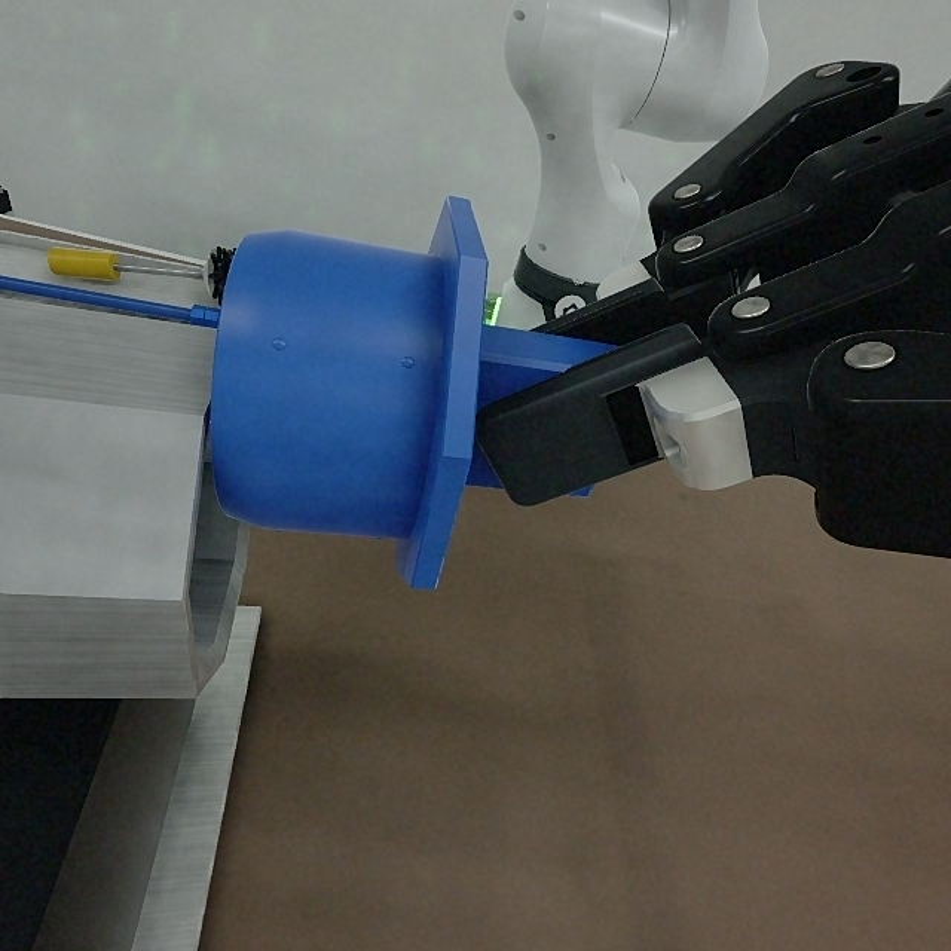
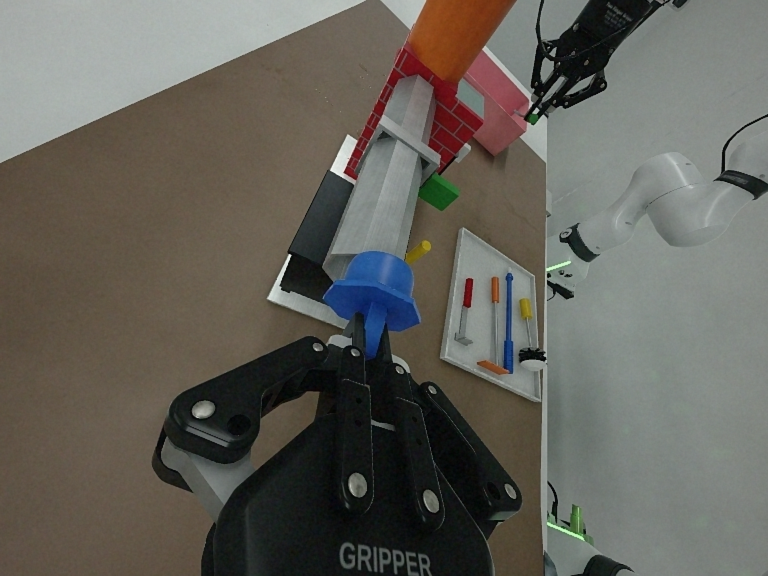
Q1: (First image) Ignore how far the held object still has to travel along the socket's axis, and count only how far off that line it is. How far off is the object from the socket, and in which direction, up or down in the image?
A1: 23 mm up
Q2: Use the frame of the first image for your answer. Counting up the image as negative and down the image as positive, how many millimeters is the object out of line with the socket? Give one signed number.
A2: -23 mm
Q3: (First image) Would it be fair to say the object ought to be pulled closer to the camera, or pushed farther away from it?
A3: pushed
